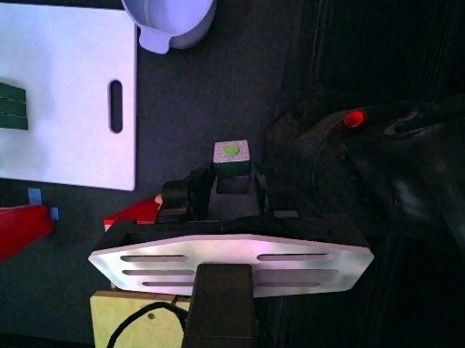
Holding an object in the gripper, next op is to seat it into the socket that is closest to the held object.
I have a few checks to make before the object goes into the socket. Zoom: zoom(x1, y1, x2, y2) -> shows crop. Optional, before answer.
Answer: zoom(180, 130, 280, 230)
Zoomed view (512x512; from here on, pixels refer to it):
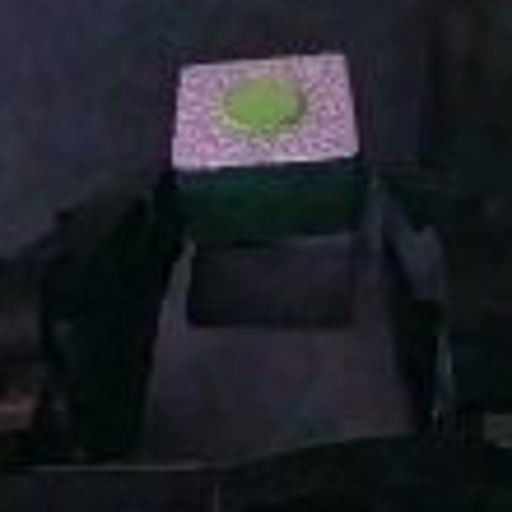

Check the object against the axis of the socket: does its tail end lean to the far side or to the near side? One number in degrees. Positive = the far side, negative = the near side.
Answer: 0

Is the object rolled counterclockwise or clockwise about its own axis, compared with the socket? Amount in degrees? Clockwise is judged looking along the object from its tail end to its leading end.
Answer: 3° counterclockwise

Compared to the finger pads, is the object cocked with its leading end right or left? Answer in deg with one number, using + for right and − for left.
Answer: 0
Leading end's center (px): (272, 183)
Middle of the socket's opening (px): (272, 266)
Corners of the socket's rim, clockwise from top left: (199, 211), (351, 211), (358, 330), (182, 328)
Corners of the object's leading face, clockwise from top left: (194, 139), (347, 127), (363, 234), (186, 247)
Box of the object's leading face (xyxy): [186, 127, 363, 247]
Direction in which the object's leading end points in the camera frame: [0.09, 0.73, 0.68]
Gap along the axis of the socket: 30 mm
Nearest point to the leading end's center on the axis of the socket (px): (269, 174)
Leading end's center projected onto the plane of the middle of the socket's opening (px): (276, 275)
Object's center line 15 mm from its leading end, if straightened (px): (270, 130)
